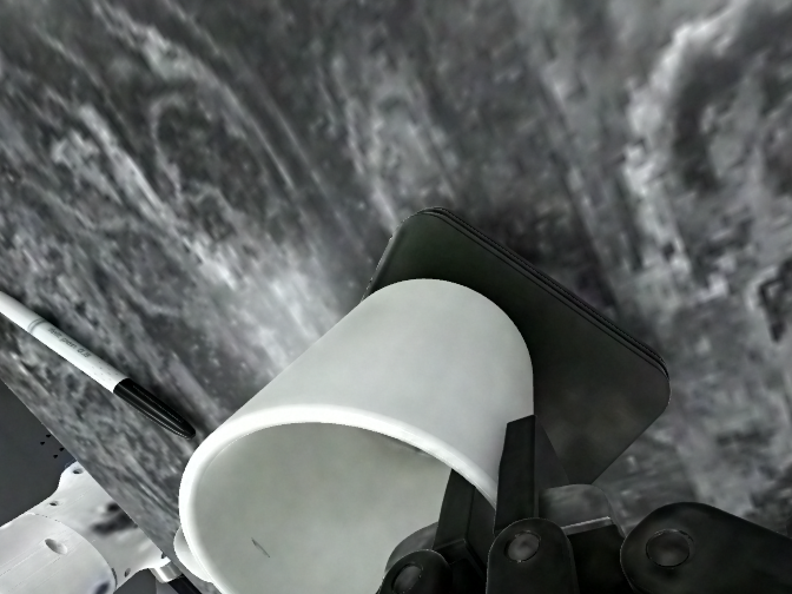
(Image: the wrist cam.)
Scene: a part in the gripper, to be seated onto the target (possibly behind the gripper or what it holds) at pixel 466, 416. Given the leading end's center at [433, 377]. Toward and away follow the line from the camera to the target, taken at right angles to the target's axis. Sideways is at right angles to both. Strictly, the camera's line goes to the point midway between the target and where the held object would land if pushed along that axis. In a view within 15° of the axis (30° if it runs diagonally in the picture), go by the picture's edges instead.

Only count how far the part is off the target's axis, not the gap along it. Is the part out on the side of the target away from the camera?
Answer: No

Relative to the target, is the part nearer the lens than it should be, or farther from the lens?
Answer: Nearer
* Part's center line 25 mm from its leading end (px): [420, 407]
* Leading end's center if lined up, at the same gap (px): [460, 428]
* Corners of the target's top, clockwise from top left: [408, 195], [691, 388], [507, 568], [296, 436]
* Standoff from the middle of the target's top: 1.12 cm

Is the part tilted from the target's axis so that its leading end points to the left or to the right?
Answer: Left

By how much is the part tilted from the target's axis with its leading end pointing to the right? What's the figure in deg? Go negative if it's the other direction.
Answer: -6
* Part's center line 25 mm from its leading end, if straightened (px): [413, 403]

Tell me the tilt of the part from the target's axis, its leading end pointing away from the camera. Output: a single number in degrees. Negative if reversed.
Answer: 0
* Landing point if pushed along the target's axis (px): [440, 367]

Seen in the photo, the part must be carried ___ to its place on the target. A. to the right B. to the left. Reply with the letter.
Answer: A
